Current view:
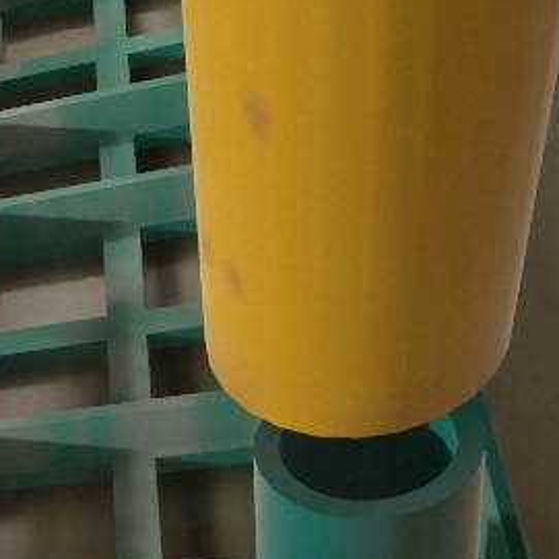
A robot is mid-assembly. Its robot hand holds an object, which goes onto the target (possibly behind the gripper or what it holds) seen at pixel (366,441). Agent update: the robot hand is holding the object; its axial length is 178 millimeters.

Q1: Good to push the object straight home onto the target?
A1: Not yet. Swing the object's upper end 7° farther from the camera, pivoting on its leading end. Move the object 1.0 mm right and 2.1 mm closer to the camera. Then push it straight on.

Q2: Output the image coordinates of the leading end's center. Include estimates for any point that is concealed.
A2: (352, 328)

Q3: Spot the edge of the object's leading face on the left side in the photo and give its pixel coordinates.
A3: (205, 335)

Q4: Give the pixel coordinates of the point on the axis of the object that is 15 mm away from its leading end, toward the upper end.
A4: (360, 169)

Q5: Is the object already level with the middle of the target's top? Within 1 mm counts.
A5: no

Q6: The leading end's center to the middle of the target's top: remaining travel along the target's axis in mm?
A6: 9.4 mm

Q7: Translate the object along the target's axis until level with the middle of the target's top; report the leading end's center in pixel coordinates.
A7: (351, 422)

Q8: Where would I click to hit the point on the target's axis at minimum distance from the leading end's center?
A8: (367, 347)
